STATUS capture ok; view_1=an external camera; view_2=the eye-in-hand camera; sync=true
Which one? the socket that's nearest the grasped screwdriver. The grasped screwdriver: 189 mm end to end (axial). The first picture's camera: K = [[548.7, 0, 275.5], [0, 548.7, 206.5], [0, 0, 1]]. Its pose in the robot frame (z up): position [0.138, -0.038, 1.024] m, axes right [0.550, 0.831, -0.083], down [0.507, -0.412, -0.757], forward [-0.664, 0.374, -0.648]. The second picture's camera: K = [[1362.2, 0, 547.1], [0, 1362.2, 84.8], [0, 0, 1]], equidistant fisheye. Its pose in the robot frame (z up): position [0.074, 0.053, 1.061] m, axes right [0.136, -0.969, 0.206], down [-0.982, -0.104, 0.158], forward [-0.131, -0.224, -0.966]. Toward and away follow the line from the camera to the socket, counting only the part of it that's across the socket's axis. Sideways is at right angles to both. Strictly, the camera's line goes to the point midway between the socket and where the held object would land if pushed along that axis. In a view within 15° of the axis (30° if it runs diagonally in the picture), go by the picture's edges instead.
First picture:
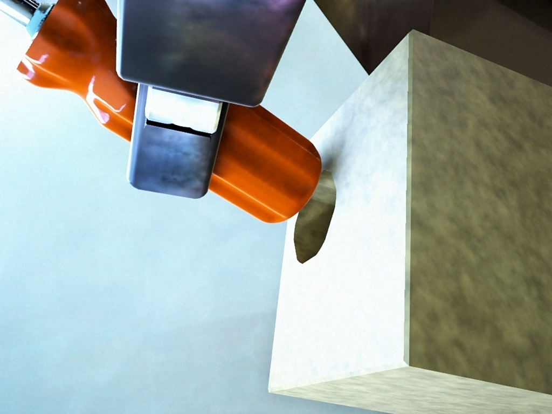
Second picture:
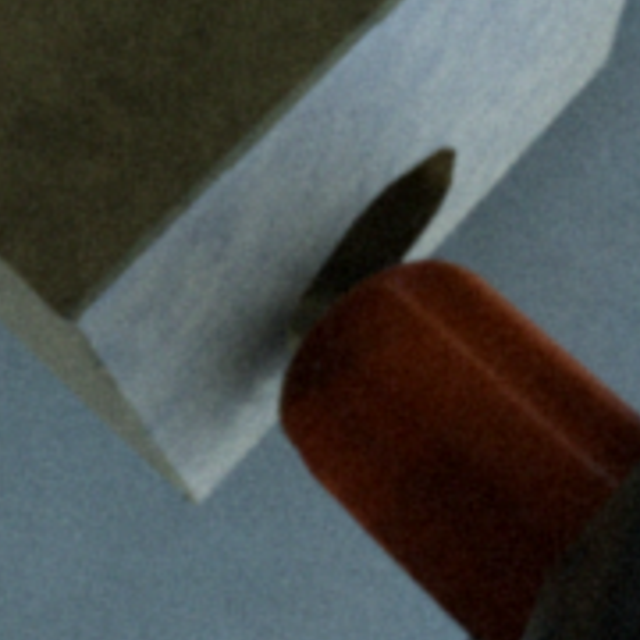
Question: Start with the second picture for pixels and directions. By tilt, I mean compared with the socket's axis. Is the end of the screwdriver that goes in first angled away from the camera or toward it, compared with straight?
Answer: away
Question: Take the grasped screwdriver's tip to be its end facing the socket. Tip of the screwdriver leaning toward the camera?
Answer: No
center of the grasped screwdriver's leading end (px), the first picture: [296, 188]
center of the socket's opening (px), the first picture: [313, 216]
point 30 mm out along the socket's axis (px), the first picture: [222, 191]
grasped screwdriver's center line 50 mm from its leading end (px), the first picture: [164, 101]
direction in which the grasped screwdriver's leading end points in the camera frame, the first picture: [0.75, 0.47, 0.47]
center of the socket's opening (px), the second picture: [373, 252]
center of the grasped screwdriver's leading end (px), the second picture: [362, 345]
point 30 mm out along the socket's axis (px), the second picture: [577, 415]
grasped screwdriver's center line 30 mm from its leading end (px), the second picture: [544, 517]
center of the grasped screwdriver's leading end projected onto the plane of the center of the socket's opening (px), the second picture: [323, 311]
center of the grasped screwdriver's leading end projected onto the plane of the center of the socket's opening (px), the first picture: [313, 193]
